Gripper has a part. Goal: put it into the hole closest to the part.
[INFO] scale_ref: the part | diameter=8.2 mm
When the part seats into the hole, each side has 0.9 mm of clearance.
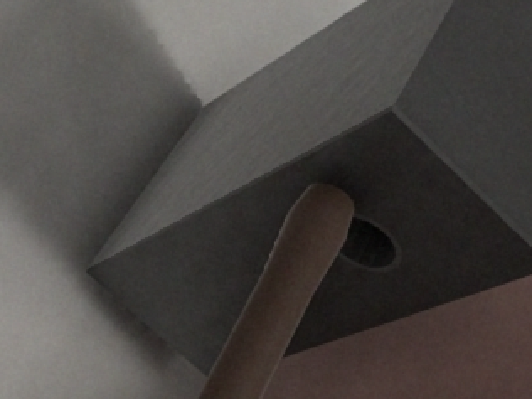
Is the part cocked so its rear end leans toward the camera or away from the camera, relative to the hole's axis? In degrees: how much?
away, 1°

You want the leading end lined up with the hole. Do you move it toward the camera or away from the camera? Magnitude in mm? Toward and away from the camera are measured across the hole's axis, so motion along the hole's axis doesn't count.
away, 7.2 mm

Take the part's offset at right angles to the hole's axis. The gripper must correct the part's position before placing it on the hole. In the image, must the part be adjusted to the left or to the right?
To the right

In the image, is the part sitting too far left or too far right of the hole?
Left
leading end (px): (330, 199)
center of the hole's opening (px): (361, 242)
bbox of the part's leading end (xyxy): [305, 181, 355, 218]
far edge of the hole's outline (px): (351, 260)
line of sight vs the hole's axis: 56°
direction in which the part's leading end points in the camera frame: [0.39, -0.68, 0.63]
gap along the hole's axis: 1.5 mm
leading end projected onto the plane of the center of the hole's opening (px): (334, 192)
